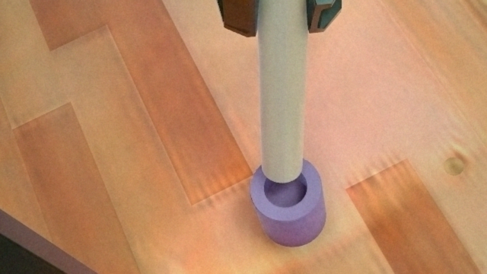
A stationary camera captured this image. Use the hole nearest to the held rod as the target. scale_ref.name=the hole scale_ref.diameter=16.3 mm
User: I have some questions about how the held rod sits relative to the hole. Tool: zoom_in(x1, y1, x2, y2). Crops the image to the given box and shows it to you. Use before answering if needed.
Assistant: zoom_in(190, 70, 380, 260)
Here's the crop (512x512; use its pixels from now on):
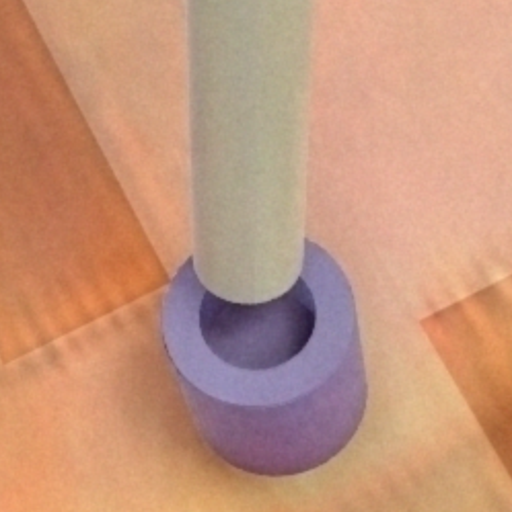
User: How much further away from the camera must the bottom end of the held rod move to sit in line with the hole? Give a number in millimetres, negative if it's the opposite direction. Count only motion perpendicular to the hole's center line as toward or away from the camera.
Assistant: -6
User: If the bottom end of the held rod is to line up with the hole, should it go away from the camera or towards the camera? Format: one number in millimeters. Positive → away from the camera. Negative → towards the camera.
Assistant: -6
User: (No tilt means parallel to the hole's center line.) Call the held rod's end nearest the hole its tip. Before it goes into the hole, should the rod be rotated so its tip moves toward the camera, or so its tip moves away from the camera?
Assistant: It should be rotated so its tip moves away from the camera.
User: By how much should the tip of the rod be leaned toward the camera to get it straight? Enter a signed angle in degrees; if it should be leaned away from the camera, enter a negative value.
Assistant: -11°
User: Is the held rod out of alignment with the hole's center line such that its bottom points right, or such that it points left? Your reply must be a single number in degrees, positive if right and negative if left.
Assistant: -9
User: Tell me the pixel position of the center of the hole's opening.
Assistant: (257, 314)
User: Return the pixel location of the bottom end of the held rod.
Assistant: (247, 260)
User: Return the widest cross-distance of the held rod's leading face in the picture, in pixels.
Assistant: 110
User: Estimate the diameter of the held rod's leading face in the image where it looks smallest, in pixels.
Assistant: 88
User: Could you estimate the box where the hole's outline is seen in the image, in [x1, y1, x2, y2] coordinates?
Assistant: [199, 260, 315, 370]
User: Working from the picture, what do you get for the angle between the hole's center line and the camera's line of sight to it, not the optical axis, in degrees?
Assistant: 23
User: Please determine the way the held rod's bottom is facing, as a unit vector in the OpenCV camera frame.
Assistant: [0.04, 0.63, 0.78]
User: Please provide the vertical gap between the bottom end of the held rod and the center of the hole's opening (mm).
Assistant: 4
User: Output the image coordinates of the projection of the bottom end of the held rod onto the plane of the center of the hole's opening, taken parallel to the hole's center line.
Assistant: (251, 272)
